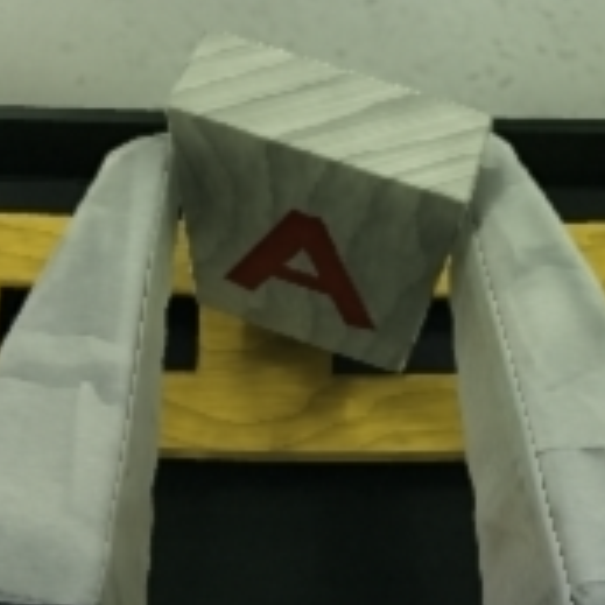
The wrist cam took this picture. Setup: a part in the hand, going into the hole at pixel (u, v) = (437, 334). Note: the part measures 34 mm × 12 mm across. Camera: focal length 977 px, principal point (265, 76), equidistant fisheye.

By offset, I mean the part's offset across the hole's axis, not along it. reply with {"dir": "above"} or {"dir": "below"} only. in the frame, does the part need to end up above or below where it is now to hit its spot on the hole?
{"dir": "below"}
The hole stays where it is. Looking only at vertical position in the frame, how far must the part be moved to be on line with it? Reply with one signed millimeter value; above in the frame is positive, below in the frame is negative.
-2.2 mm
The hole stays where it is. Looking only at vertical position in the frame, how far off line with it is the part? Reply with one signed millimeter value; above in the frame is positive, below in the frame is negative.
+2.2 mm
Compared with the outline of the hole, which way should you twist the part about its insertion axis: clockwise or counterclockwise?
Twist it counterclockwise.
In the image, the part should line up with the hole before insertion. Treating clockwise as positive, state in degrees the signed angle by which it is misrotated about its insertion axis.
+20°
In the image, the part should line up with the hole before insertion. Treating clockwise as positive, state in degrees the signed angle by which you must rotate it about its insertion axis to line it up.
-20°
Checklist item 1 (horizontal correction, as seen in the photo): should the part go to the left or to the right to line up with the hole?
Right
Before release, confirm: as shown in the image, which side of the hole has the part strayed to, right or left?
Left
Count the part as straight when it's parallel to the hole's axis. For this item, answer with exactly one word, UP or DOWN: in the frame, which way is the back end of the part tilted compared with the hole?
UP
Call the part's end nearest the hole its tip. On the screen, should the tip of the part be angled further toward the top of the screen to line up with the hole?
Yes
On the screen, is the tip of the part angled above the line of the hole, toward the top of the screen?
No
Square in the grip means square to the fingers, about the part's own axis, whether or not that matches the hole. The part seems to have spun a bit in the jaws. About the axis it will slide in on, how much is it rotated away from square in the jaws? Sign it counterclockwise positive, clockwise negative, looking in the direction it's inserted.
-19°
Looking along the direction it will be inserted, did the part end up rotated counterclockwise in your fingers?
No
